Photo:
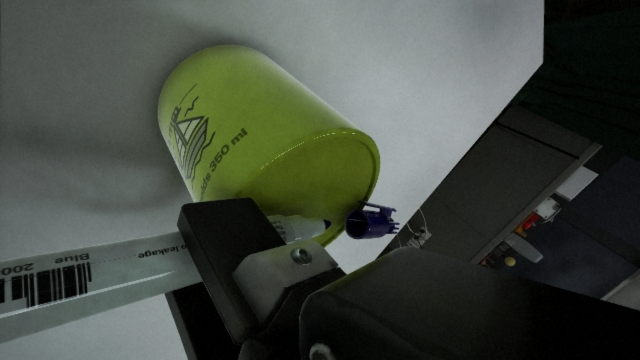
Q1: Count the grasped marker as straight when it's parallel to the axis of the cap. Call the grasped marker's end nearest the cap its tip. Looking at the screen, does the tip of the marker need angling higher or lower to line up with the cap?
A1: Lower

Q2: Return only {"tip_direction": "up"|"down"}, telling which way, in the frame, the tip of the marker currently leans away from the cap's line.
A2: {"tip_direction": "up"}

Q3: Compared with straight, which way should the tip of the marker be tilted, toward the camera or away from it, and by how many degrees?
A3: Away from the camera, 3°

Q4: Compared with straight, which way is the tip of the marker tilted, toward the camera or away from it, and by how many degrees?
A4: Toward the camera, 3°

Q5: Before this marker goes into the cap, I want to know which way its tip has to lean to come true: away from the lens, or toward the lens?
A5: Away from the lens
